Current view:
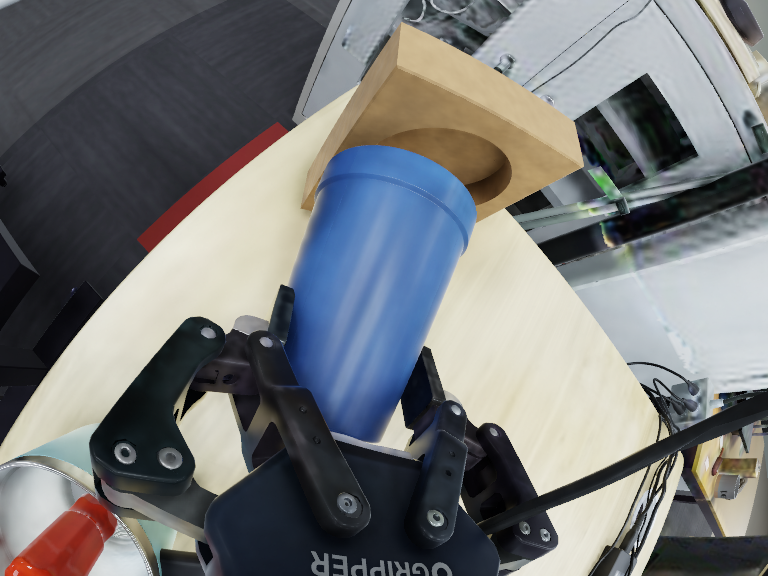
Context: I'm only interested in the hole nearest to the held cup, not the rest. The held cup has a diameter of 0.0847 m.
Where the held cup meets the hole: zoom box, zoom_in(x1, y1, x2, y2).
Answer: zoom_in(170, 0, 620, 450)
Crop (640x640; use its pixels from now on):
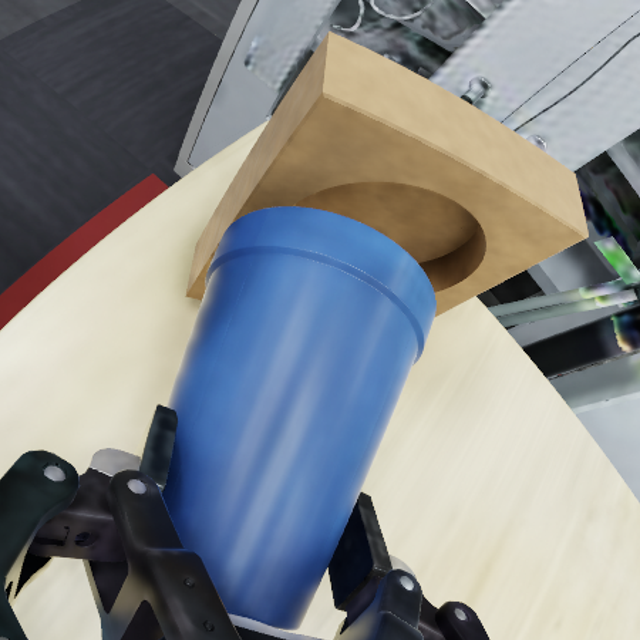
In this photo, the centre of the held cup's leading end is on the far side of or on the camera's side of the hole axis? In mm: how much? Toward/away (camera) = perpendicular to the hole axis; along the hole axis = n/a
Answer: camera's side, 6.4 mm
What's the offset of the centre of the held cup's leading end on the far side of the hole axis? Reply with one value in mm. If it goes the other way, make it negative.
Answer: -6.4
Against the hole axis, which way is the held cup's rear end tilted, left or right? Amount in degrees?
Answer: left, 13 deg
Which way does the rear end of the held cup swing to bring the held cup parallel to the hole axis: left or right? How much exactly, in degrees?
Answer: right, 13 deg
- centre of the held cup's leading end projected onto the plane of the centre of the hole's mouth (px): (328, 238)
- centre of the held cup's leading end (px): (325, 285)
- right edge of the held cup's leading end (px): (435, 315)
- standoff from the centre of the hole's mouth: 21.8 mm
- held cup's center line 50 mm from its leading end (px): (280, 404)
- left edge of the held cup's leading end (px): (221, 261)
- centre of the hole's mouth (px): (380, 249)
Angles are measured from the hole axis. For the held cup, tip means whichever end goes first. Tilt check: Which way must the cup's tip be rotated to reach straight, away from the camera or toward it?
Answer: The tip must be rotated 6° toward the camera.
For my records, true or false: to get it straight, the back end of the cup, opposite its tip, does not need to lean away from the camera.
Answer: False
